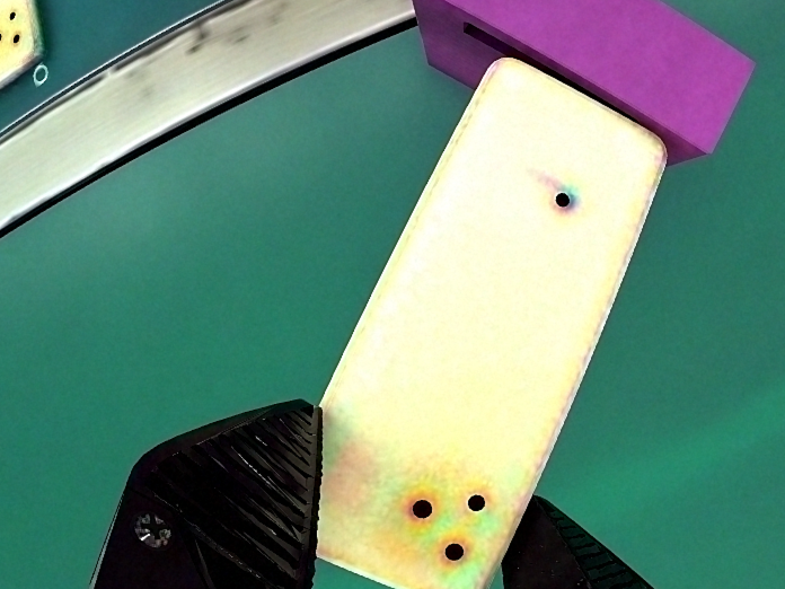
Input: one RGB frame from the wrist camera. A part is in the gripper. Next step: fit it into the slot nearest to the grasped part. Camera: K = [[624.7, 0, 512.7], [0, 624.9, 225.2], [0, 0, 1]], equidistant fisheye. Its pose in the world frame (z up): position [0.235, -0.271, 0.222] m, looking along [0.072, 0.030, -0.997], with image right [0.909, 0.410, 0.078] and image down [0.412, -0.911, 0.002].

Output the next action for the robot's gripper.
Swing the part's rear end 4° left and 15° away from the camera, pivoting on its leading end. Twist it 3° counterclockwise, as seen from its rear end. Shift the part 11 mm left and 4 mm away from the camera. Then push it straight in.
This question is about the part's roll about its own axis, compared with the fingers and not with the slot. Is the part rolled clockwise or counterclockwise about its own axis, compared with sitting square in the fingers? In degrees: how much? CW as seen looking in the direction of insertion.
counterclockwise, 14°
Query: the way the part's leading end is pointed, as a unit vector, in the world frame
[0.02, 0.97, -0.25]
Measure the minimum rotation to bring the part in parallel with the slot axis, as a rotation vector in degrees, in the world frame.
[15, -1, -4]
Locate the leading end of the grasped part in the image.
(584, 100)
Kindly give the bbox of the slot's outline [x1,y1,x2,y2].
[463, 19, 641, 128]
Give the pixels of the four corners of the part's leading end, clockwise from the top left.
(507, 50), (668, 138), (654, 148), (500, 64)
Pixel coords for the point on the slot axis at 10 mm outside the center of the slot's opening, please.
(531, 107)
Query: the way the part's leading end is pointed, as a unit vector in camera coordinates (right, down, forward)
[0.40, -0.87, 0.28]
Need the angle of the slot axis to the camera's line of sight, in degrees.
74°
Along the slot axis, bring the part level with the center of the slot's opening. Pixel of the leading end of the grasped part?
(589, 92)
